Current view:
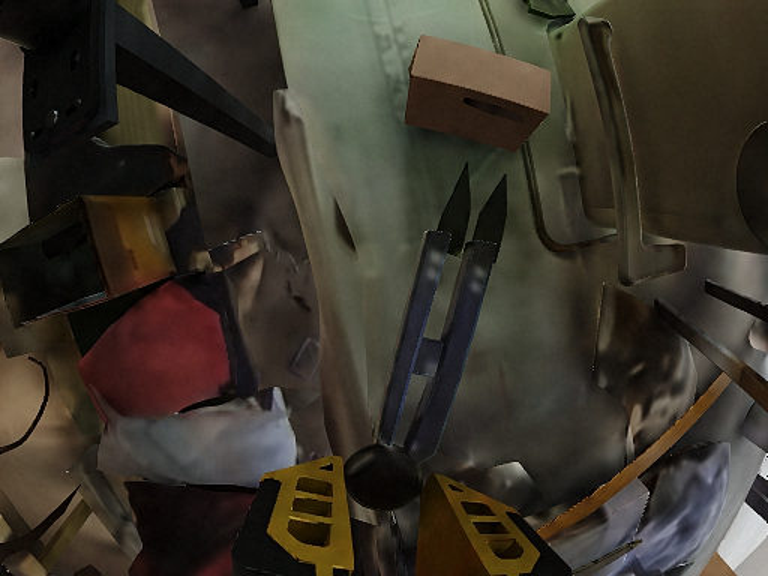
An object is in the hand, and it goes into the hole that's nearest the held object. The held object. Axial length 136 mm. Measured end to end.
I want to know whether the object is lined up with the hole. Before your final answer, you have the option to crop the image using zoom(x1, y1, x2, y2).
zoom(180, 60, 590, 470)
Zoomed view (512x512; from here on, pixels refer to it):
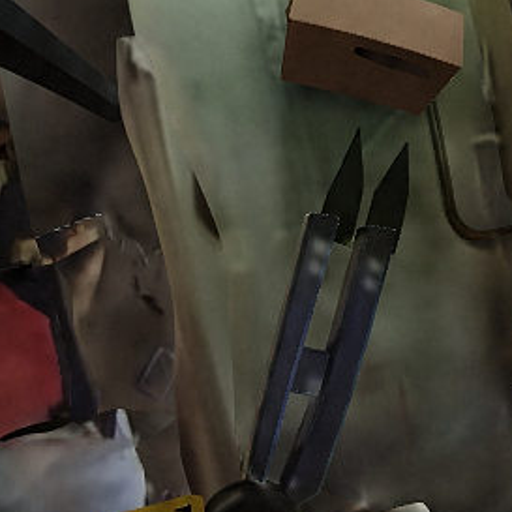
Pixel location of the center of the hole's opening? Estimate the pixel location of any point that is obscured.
(394, 62)
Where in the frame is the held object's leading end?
(383, 134)
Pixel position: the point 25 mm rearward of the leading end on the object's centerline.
(364, 217)
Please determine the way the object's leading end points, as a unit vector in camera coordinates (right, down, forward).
[0.26, -0.97, -0.05]
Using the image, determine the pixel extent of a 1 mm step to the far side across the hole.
1.7
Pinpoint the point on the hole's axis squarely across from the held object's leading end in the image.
(383, 144)
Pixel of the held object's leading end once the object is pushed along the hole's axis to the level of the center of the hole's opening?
(394, 49)
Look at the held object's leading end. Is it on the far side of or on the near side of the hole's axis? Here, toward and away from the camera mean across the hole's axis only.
near side
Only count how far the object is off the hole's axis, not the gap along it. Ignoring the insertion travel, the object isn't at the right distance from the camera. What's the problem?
It's too close to the camera.
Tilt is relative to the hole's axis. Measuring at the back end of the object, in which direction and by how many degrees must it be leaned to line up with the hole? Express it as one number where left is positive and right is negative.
-4°
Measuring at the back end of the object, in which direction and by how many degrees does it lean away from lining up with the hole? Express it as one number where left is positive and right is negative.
+4°
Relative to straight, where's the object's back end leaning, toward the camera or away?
It's leaning away from the camera.
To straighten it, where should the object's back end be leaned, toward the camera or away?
It should be leaned toward the camera.
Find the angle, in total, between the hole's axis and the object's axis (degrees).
7
